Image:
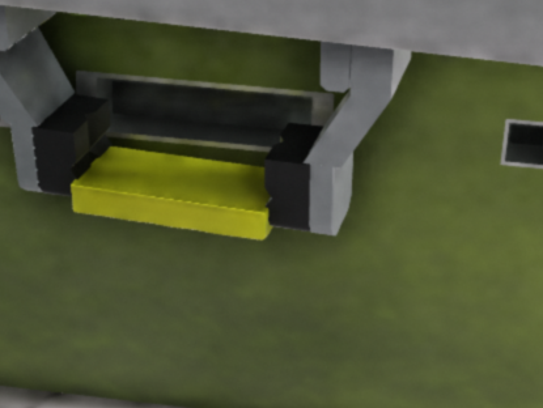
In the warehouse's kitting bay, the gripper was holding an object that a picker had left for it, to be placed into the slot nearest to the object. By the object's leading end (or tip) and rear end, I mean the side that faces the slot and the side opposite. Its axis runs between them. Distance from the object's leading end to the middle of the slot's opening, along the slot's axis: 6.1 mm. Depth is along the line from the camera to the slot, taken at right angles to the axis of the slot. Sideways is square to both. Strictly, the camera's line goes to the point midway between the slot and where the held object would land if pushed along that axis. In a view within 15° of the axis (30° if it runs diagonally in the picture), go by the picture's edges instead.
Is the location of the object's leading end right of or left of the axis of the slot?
Right
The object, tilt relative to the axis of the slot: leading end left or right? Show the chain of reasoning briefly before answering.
Leading end at (198, 171)
10 mm back along its center line: (182, 192)
If it were straight, that would be at (187, 189)
The difference has a component of 3.3 px left
At about 4.67 px/mm, that's 3.3 / 4.67 = 0.7 mm
Its rear end leans asin(0.7 / 10) = 4° that way, so its leading end points right
So: Right
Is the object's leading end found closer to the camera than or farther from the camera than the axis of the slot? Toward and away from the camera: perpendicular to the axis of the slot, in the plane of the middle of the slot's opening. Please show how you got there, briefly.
Leading end at (198, 171), slot at (203, 114)
Gap along the axis ≈ 6.1 mm
Pushed straight in, it lands at (204, 160)
Its miss has a component of 39.4 px farther from the camera
Scale that way ≈ 4.0 px/mm
Offset = 39.4 / 4.0 = 9.8 mm
So: Farther
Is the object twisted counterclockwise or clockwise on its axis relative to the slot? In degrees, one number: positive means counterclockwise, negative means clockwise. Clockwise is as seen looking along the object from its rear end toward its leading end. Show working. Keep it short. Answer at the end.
Across its leading end, its midline runs from (108, 158) to (290, 184)
Matched to the slot, that would run from (108, 157) to (290, 185)
So it's rolled about 1° counterclockwise
So: 1
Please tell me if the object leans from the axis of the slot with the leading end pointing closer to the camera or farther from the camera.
Closer
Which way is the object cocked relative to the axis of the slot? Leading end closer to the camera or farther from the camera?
Closer
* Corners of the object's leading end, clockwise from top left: (107, 145), (291, 170), (290, 198), (109, 172)
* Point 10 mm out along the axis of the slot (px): (192, 130)
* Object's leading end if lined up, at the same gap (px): (196, 123)
